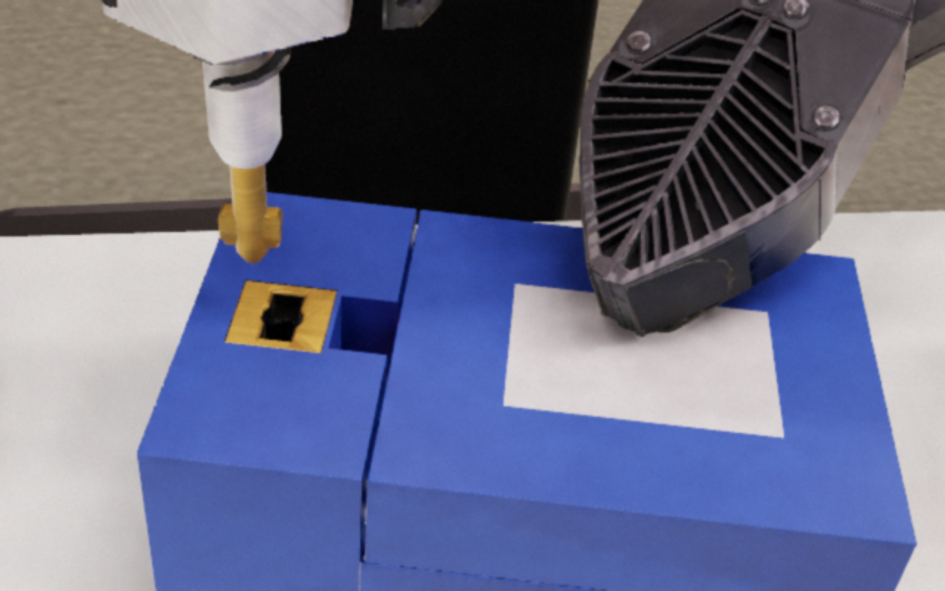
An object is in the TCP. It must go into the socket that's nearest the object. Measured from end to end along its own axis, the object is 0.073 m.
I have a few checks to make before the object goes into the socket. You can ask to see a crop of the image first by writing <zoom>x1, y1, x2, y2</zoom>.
<zoom>70, 40, 450, 420</zoom>
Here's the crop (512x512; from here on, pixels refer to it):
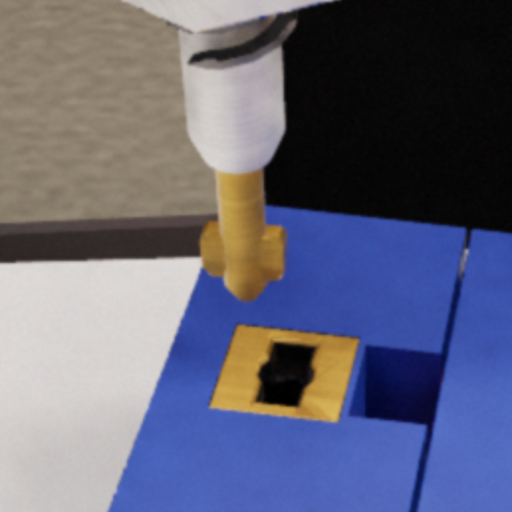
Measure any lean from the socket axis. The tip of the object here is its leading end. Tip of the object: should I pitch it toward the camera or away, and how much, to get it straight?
Toward, 5°
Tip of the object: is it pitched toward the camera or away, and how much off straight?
Away, 5°
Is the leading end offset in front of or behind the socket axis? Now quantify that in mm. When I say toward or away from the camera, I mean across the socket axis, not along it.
3.1 mm behind
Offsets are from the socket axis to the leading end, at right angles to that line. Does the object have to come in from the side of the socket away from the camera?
Yes
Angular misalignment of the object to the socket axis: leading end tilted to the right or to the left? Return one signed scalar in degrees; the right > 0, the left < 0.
1
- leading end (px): [247, 295]
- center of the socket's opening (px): [286, 371]
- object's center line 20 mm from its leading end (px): [240, 182]
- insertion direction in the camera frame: [-0.07, 0.76, 0.65]
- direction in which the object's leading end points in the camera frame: [-0.07, 0.70, 0.71]
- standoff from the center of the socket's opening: 11.4 mm
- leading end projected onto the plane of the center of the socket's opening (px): [250, 358]
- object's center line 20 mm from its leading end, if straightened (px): [241, 174]
